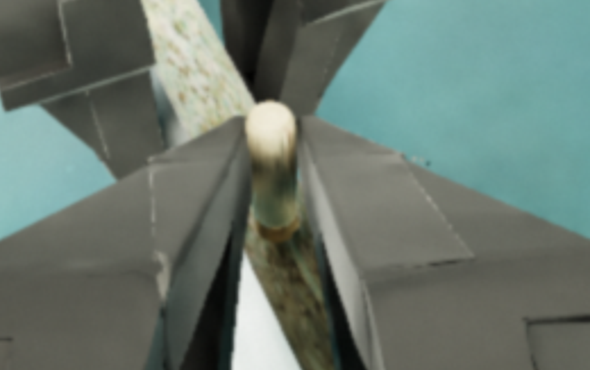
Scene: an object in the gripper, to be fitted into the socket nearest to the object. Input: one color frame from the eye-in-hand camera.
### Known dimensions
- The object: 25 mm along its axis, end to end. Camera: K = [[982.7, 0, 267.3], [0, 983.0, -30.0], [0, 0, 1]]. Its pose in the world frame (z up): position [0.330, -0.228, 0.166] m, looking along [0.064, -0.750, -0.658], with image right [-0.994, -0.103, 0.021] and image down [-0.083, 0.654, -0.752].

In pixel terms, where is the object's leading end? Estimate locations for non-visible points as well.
(275, 215)

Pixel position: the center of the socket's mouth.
(276, 222)

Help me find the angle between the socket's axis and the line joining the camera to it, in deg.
34

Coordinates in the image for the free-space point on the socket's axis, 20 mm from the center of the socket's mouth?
(280, 151)

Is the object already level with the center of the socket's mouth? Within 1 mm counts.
No

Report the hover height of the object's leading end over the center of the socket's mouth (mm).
5.7

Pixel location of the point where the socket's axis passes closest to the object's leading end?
(277, 203)

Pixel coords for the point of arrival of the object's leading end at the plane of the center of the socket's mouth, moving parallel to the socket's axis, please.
(275, 233)

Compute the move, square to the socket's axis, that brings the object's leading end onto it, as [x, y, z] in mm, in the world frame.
[-0.1, -2.5, 0.0]

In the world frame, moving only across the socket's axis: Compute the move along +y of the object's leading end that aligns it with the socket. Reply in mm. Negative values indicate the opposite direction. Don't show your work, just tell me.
-2.5

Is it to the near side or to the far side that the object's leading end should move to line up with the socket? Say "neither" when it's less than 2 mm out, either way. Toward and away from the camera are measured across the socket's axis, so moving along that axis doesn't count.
Far side

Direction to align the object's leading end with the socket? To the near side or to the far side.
Far side

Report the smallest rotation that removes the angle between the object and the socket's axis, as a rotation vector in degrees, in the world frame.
[-4, -4, 0]

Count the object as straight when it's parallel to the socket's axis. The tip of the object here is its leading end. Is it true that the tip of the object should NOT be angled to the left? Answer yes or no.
no

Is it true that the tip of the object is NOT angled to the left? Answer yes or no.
yes

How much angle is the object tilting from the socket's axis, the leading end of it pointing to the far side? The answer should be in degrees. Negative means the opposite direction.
-4

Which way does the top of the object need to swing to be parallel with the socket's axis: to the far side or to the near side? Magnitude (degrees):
4 degrees to the near side
